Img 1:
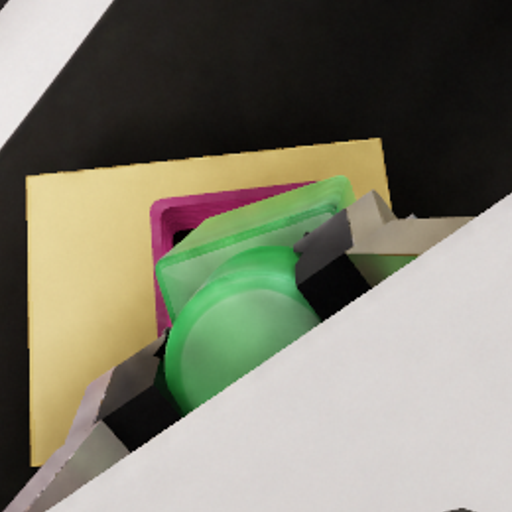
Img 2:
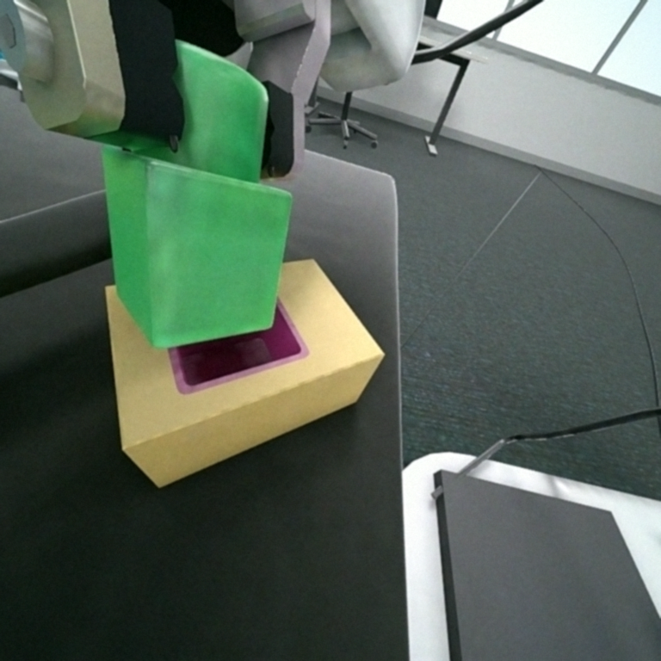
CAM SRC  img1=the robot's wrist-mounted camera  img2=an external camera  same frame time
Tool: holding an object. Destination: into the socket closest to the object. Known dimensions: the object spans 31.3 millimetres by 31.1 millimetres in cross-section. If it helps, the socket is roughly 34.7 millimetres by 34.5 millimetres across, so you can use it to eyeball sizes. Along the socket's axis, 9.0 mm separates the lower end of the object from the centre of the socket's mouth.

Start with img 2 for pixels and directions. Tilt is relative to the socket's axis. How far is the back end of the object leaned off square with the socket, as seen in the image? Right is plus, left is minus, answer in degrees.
9°
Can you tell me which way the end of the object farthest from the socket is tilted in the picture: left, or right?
Right
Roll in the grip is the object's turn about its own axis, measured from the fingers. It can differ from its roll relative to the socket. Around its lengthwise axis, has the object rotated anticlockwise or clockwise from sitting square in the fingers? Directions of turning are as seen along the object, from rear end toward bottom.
Clockwise
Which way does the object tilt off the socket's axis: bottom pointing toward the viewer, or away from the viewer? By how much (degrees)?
Toward, 20°
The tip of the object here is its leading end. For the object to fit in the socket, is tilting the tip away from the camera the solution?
Yes
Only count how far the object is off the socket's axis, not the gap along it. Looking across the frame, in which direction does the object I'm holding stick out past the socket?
To the left.
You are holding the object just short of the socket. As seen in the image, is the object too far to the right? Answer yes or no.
No
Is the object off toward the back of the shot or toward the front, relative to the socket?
Toward the front
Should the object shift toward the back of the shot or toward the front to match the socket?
Toward the back
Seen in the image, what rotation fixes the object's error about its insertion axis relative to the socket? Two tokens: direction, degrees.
clockwise 11
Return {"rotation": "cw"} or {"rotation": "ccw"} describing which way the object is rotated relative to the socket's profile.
{"rotation": "ccw"}
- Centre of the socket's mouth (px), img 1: (249, 281)
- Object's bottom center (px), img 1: (298, 270)
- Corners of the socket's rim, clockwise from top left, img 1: (159, 208), (321, 189), (342, 356), (170, 383)
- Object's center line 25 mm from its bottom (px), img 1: (282, 305)
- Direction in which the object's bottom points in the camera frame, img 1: [0.04, 0.01, 1.00]
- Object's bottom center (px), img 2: (197, 313)
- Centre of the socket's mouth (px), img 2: (232, 326)
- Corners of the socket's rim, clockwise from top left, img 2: (163, 300), (265, 283), (303, 352), (185, 388)
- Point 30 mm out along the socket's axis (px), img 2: (228, 244)
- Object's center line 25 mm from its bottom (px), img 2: (200, 221)
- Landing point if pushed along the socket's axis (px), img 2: (201, 333)
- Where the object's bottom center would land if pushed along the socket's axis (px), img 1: (295, 274)
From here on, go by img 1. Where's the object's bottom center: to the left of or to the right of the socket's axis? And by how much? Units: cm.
Right, 1.0 cm
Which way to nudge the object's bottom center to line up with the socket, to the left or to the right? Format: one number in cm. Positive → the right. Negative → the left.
-1.0
